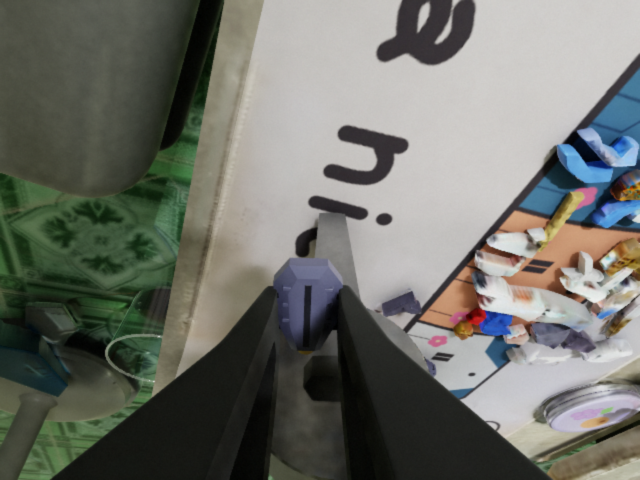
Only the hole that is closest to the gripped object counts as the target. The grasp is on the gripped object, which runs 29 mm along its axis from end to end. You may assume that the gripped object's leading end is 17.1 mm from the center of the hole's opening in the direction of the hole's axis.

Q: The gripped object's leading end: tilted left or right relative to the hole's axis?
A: Right
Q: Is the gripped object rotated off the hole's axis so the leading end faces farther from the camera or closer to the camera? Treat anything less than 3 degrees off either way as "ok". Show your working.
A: If it were straight, the gripped object would be seen about 31° from end-on
It's seen about 49° from end-on
Its tail end leans 49 - 31 = 18° farther from the camera, so its leading end points closer to the camera
Answer: Closer
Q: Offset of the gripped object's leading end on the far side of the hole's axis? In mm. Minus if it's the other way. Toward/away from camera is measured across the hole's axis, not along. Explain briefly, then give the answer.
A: Leading end at (305, 348), hole at (338, 377)
Gap along the axis ≈ 17.1 mm
Pushed straight in, it lands at (304, 377)
Its miss has a component of 3.5 px closer to the camera
Scale that way ≈ 2.97 px/mm
Offset = 3.5 / 2.97 = 1.2 mm
Answer: -1.2
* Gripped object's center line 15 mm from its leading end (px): (307, 305)
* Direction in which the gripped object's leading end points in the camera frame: [-0.04, 0.89, 0.45]
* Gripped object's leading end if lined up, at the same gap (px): (343, 349)
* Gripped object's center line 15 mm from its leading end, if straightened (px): (306, 318)
